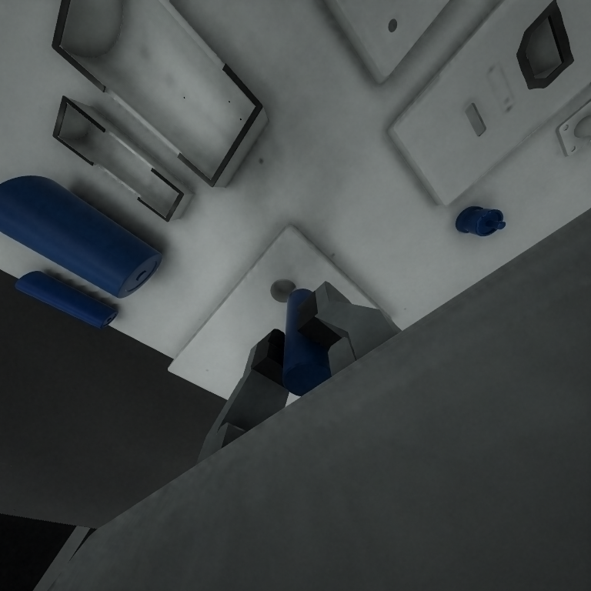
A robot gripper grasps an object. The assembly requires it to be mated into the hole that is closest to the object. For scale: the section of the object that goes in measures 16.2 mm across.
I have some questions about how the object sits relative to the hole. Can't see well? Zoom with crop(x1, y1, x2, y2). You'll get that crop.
crop(220, 250, 390, 420)
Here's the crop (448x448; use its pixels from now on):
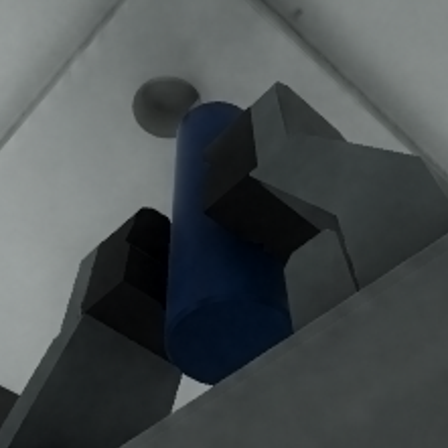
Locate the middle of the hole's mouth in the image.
(167, 108)
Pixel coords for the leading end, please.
(216, 136)
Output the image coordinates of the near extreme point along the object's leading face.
(218, 100)
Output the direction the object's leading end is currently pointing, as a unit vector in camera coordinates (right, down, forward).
[-0.01, -0.47, 0.88]
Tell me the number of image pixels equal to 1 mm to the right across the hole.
4.1
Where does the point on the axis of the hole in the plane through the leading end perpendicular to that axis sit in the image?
(163, 155)
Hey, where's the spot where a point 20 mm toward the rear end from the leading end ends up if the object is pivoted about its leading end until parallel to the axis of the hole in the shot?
(220, 196)
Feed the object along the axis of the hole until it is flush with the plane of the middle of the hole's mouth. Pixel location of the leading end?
(213, 91)
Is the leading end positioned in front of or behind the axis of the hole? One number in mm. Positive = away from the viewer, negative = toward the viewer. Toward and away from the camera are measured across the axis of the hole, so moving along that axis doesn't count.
-5
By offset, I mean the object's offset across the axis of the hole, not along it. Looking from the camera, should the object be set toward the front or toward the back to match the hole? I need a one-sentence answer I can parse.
It should be set toward the back.
